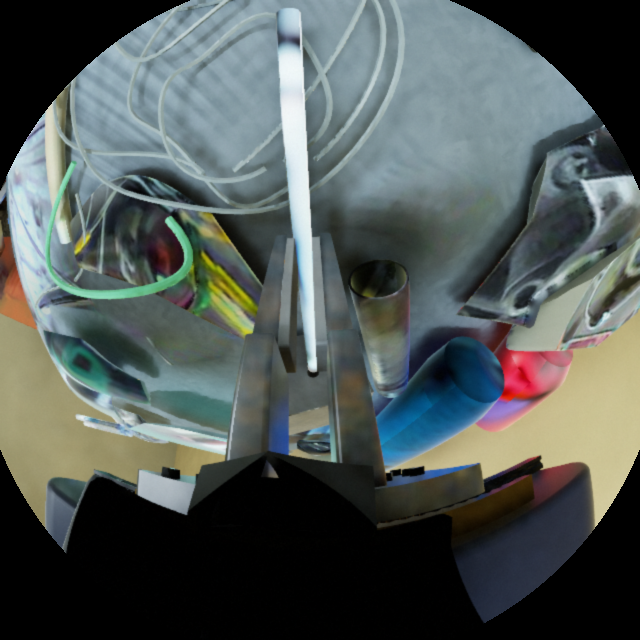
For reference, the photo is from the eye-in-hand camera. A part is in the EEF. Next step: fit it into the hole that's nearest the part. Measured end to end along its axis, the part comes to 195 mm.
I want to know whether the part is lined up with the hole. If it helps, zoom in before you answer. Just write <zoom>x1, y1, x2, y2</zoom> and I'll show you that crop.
<zoom>270, 290, 370, 390</zoom>
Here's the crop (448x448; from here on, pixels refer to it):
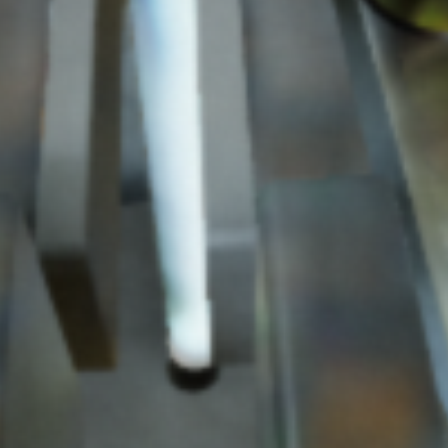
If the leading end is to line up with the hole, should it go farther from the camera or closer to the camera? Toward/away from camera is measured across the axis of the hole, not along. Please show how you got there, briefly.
Leading end at x=195, y=350, hole at x=193, y=368
Gap along the axis ≈ 0.3 mm
Pushed straight in, it lands at x=195, y=351
Its miss has a component of 17.3 px farther from the camera
Scale that way ≈ 5.33 px/mm
Offset = 17.3 / 5.33 = 3.2 mm
Final answer: closer
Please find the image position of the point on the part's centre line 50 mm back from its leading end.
x=175, y=140
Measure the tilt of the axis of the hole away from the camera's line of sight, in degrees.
30°
